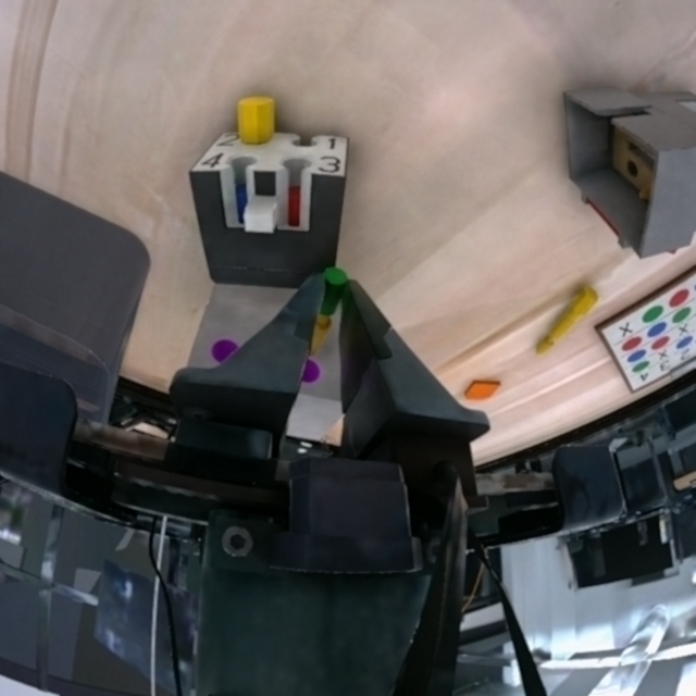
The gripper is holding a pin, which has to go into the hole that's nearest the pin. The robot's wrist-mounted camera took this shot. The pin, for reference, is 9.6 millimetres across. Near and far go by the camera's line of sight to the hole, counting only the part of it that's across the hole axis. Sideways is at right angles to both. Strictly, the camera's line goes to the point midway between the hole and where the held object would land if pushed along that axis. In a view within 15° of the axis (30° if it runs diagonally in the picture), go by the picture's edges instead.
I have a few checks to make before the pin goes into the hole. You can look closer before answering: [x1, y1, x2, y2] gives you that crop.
[260, 310, 370, 420]
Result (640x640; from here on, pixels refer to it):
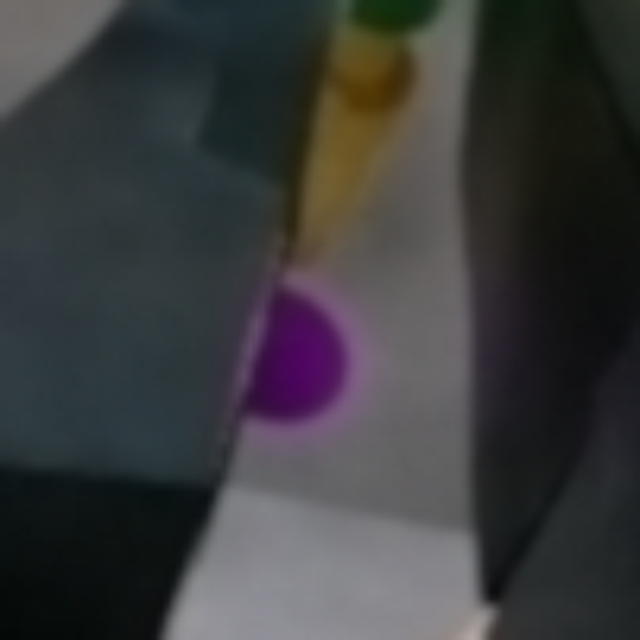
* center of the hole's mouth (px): [271, 352]
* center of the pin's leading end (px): [298, 260]
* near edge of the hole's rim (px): [241, 407]
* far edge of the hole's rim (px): [300, 299]
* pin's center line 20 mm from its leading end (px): [341, 122]
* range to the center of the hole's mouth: 17.3 cm
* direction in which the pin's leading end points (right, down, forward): [-0.25, 0.56, 0.79]
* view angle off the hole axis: 33.2 deg
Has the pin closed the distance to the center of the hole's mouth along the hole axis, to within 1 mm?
yes
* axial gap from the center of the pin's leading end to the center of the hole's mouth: 0.8 mm
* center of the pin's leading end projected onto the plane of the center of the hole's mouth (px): [295, 265]
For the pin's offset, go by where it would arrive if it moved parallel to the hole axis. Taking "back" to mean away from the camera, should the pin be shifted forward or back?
forward
